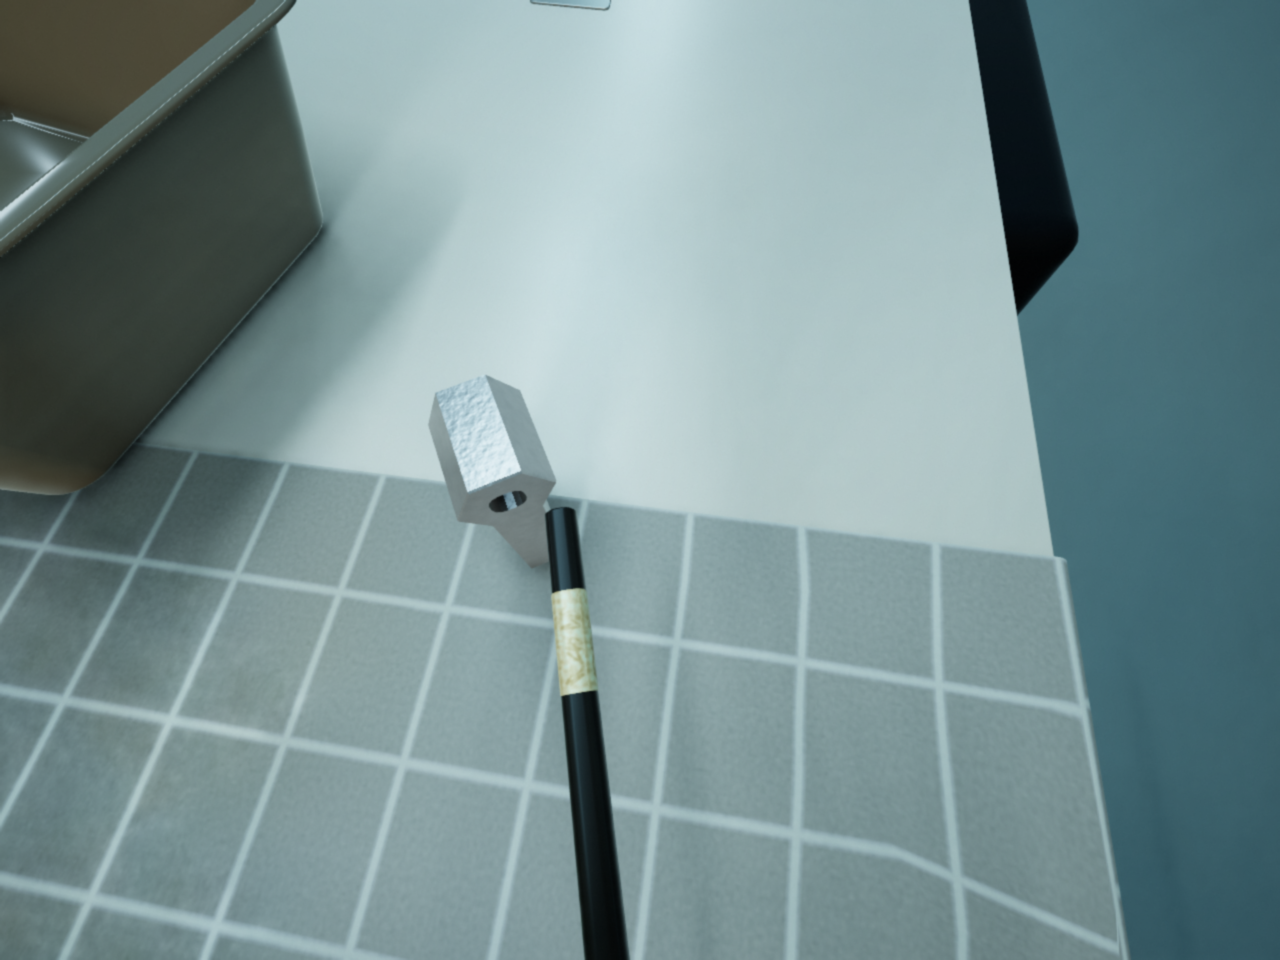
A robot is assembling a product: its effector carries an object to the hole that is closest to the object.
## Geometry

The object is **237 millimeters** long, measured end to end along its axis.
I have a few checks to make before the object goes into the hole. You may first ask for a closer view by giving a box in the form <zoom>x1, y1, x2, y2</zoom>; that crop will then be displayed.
<zoom>380, 360, 740, 720</zoom>
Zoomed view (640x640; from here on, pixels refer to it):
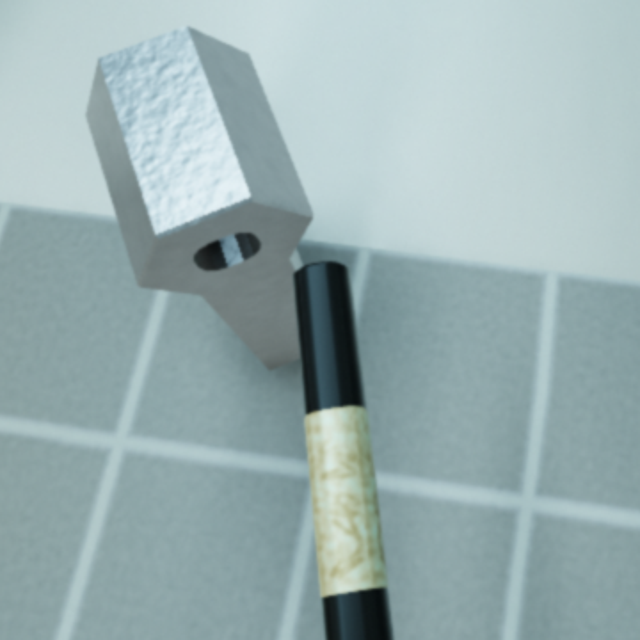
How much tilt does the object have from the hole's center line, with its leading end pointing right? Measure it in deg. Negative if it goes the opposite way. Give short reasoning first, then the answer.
Leading end at (321, 269)
30 mm back along its center line: (346, 508)
If it were straight, that would be at (408, 488)
The difference has a component of 64.6 px left
At about 8.69 px/mm, that's 64.6 / 8.69 = 7.4 mm
Its rear end leans asin(7.4 / 30) = 14° that way, so its leading end points right
Answer: 14
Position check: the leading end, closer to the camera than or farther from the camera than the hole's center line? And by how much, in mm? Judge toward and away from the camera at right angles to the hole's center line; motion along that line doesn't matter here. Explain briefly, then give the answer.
Leading end at (321, 269), hole at (227, 252)
Gap along the axis ≈ 14.6 mm
Pushed straight in, it lands at (284, 177)
Its miss has a component of 50.7 px closer to the camera
Scale that way ≈ 3.3 px/mm
Offset = 50.7 / 3.3 = 15.4 mm
Answer: 15.4 mm closer
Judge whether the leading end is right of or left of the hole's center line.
right
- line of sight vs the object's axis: 69°
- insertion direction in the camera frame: [-0.39, -0.83, 0.39]
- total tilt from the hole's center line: 15°
